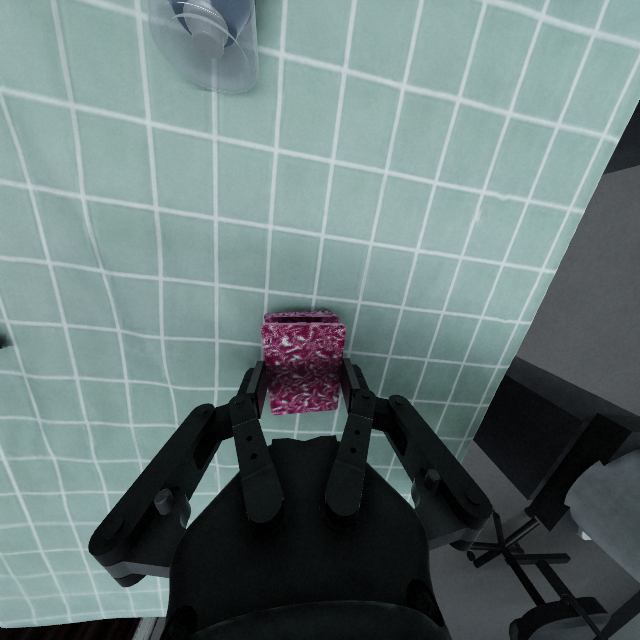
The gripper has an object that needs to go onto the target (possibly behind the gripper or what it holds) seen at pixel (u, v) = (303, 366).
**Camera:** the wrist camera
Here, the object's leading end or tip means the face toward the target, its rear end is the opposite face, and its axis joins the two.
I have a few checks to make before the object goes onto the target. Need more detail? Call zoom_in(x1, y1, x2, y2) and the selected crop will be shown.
zoom_in(220, 280, 390, 450)
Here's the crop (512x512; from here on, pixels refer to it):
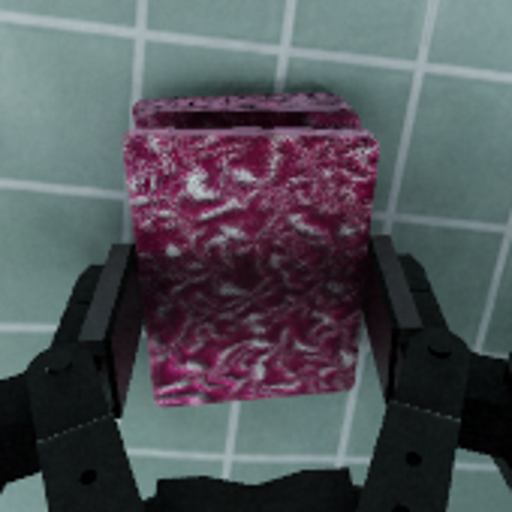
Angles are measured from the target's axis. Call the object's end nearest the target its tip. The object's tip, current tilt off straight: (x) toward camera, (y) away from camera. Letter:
x
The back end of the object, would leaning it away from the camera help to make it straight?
No
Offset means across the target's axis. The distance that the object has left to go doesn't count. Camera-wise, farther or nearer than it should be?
Nearer
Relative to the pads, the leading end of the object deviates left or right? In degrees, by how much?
Unclear from this view: somewhere between 6.0 degrees left and 26.0 degrees right. A closer look or another angle would help.
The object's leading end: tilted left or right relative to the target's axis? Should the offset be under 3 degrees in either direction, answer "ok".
ok
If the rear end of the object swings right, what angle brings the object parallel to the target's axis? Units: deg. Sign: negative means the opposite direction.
0.3
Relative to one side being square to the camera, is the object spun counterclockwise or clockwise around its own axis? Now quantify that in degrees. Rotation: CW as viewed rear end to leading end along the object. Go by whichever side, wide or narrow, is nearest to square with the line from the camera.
Counterclockwise, 0.5 degrees
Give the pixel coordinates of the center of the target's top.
[251, 260]
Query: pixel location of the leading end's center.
[253, 273]
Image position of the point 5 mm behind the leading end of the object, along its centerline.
[253, 286]
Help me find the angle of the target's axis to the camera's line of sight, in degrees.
31.0 degrees
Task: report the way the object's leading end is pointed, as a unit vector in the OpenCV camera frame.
[-0.07, -0.47, 0.88]
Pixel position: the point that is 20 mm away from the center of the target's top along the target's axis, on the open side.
[252, 302]
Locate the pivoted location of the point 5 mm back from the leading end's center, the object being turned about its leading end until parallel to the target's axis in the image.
[253, 283]
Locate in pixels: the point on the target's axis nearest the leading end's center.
[252, 282]
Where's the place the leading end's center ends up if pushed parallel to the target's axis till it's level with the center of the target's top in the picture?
[252, 251]
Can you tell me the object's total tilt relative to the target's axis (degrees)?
9.6 degrees
